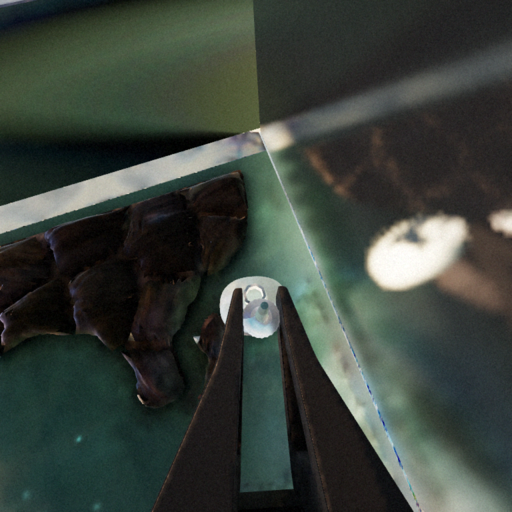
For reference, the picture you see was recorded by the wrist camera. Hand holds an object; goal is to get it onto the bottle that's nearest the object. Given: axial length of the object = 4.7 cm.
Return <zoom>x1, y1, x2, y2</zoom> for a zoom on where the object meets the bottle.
<zoom>190, 260, 320, 390</zoom>
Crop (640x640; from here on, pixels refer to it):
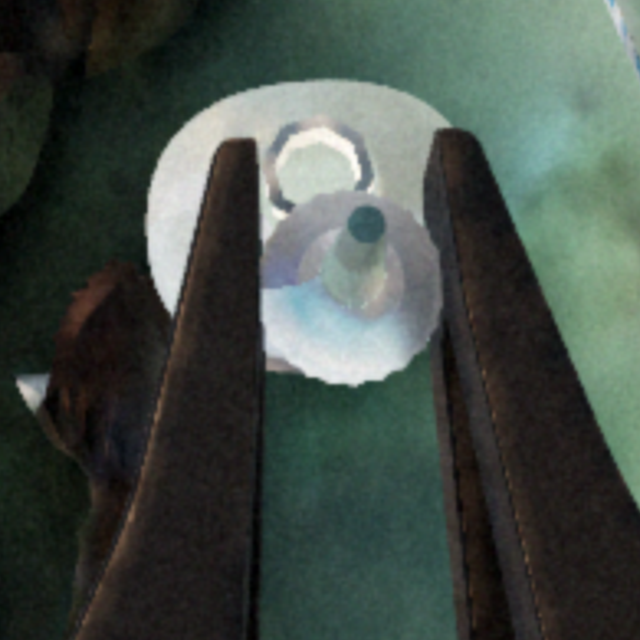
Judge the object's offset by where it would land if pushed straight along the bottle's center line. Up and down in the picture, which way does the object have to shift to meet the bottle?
Up
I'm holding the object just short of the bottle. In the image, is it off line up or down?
down
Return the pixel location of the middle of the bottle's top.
(317, 169)
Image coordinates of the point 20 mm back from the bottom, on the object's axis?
(353, 270)
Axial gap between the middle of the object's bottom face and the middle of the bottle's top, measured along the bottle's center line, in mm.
Hard to tell when looking along the axis: probably 14 to 29 mm. A look from the side would help.
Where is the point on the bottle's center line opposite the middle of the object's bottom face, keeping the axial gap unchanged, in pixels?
(318, 134)
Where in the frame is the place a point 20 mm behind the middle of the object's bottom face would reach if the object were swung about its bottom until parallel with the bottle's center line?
(354, 270)
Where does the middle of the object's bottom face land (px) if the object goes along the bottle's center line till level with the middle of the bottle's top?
(342, 308)
